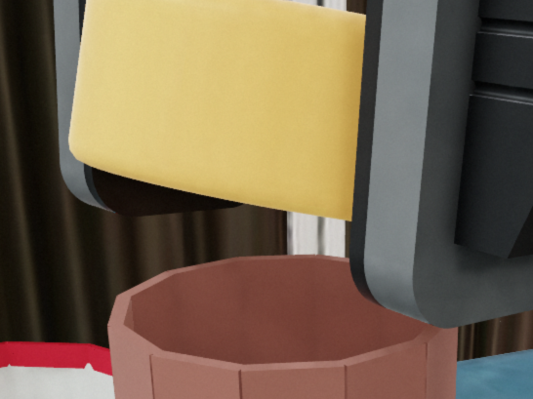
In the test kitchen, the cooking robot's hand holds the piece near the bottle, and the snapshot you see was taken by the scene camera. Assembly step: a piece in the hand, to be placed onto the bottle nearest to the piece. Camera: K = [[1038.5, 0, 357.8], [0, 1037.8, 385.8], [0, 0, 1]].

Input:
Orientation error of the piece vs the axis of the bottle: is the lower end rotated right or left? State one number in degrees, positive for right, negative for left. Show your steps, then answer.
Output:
Lower end at (276, 201)
10 mm back along its center line: (294, 90)
If it were straight, that would be at (273, 90)
The difference has a component of 20.7 px right
At about 11.25 px/mm, that's 20.7 / 11.25 = 1.8 mm
Its top leans asin(1.8 / 10) = 10° that way, so its lower end points left
=> -10
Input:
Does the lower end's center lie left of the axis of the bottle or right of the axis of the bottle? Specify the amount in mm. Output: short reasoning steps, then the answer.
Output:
Lower end at (276, 201), bottle at (285, 301)
Gap along the axis ≈ 9.7 mm
Pushed straight on, it lands at (278, 300)
Its miss has a component of 6.3 px left
Scale that way ≈ 10.44 px/mm
Offset = 6.3 / 10.44 = 0.6 mm
=> 0.6 mm left
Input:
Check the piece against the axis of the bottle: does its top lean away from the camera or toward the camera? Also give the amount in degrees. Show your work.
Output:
If it were straight, the piece would be seen about 76° from end-on
It's seen about 85° from end-on
Its top leans 85 - 76 = 9° away from the camera, so its lower end points toward the camera
=> 9° away
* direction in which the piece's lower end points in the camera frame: [-0.18, 0.95, 0.24]
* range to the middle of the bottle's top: 10.0 cm
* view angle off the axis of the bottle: 70°
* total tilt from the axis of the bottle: 14°
